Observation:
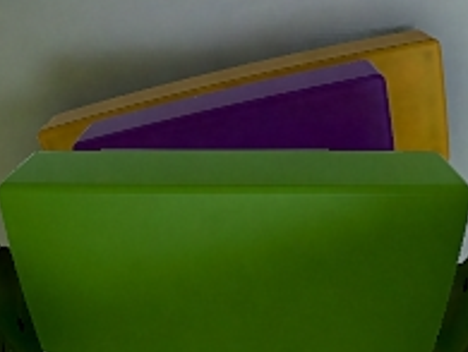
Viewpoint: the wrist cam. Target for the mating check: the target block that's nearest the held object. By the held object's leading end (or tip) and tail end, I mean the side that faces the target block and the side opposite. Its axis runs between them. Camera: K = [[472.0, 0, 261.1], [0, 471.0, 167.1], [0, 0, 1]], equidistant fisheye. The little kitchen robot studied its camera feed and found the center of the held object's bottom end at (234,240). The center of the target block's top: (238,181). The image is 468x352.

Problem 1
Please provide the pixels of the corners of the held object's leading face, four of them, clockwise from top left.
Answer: (31,148), (441,149), (411,309), (67,307)

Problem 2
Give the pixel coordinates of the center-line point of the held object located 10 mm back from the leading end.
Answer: (232,279)

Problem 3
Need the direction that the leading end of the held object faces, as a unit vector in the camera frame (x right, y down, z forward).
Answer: [-0.01, -0.39, 0.92]

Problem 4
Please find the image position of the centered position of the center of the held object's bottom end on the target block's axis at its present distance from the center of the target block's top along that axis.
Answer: (234,242)

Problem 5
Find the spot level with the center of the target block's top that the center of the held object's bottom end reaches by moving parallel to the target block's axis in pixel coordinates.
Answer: (239,179)

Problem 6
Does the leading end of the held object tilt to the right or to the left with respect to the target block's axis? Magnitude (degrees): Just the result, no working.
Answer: left, 0.1°

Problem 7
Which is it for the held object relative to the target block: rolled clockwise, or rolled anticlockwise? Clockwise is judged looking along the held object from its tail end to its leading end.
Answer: clockwise

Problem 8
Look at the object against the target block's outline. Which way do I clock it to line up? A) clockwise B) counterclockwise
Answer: B

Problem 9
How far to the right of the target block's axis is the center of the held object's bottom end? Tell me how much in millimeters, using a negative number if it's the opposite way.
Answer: 0.1

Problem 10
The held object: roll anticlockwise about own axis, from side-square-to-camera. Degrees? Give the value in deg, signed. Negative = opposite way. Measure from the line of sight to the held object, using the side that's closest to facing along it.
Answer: 4.4

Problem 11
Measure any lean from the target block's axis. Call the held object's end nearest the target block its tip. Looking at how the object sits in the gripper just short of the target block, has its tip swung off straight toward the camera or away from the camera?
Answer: Its tip has swung 3.5° away from the camera.

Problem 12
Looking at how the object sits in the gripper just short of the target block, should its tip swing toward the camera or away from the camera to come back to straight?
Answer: Its tip should swing 3.5° toward the camera.

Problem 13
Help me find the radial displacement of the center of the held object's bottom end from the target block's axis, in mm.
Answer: 0.5 mm
